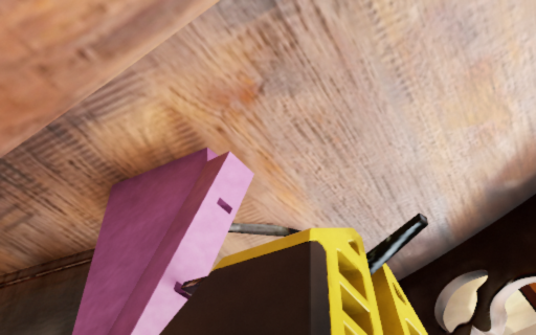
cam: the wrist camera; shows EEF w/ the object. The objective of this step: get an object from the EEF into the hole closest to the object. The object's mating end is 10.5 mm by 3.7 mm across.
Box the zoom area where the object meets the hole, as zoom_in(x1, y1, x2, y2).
zoom_in(130, 225, 240, 335)
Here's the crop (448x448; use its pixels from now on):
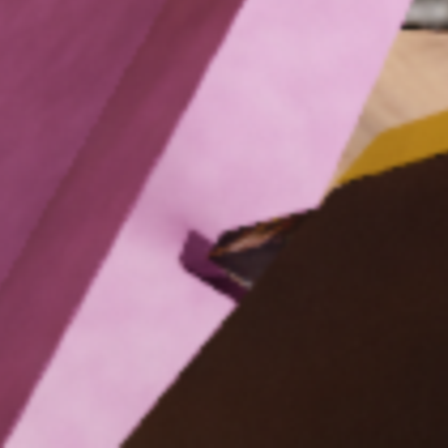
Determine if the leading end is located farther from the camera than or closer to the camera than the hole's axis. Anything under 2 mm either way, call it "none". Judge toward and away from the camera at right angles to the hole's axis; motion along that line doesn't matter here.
none
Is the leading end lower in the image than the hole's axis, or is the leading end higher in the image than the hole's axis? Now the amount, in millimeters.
Higher, 0.2 mm
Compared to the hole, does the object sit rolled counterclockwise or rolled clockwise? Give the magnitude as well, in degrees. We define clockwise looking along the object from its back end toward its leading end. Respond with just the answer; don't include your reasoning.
Clockwise, 6 degrees
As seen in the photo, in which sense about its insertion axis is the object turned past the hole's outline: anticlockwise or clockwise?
clockwise
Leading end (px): (239, 264)
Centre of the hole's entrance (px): (217, 267)
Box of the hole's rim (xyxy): [173, 227, 259, 307]
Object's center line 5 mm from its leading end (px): (257, 263)
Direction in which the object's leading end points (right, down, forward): [-0.60, 0.29, 0.74]
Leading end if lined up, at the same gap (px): (235, 266)
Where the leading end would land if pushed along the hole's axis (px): (221, 266)
